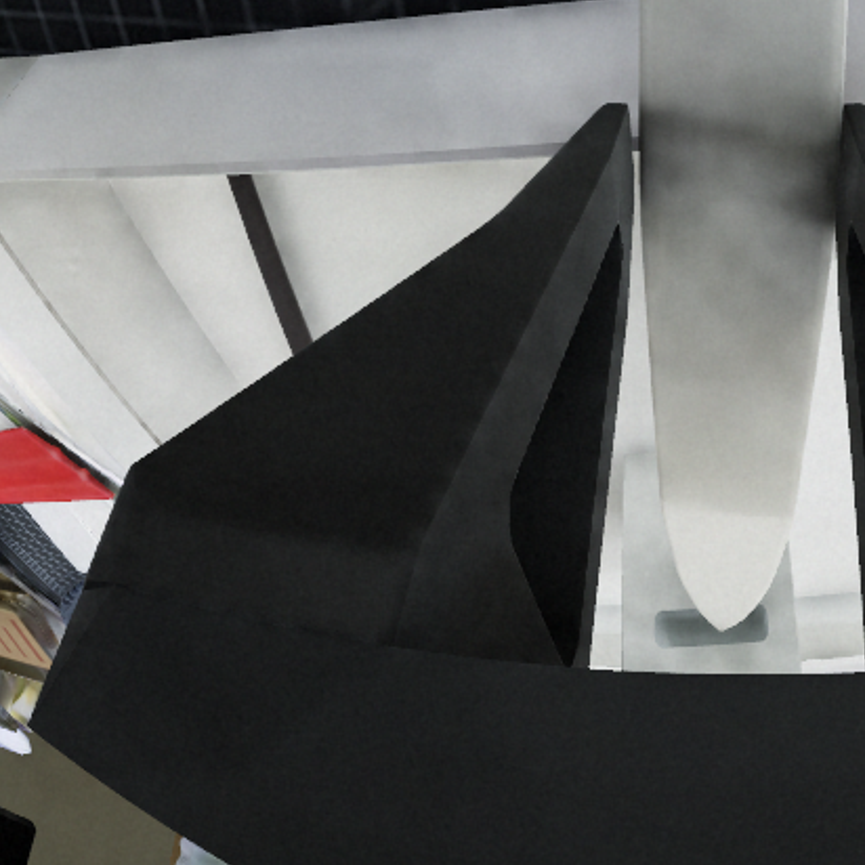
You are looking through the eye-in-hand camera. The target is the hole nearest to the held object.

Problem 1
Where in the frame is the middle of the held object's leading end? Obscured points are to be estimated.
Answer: (722,624)
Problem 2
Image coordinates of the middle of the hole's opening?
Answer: (711,626)
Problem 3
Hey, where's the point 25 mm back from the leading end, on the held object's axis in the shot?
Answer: (724,584)
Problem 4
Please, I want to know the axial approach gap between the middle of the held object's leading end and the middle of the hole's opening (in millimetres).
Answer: 0.2
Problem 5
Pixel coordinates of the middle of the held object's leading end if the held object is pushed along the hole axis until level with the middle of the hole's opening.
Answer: (722,625)
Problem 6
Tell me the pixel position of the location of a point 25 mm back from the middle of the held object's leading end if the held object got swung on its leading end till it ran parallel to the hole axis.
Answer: (712,587)
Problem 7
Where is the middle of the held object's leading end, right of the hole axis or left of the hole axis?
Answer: right
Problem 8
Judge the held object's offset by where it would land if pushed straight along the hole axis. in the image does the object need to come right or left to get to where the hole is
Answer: left
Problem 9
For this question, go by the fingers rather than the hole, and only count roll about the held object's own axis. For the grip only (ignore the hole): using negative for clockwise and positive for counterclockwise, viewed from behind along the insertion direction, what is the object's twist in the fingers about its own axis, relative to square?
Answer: -10°
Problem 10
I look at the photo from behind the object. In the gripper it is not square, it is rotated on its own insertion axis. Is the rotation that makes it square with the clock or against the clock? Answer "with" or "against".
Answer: against
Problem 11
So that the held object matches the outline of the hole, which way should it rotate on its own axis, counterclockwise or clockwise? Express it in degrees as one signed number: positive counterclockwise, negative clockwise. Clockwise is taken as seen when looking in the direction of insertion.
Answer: 14
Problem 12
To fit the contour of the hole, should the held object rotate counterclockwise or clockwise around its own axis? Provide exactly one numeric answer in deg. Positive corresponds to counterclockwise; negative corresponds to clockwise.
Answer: 14
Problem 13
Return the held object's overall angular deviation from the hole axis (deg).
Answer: 6
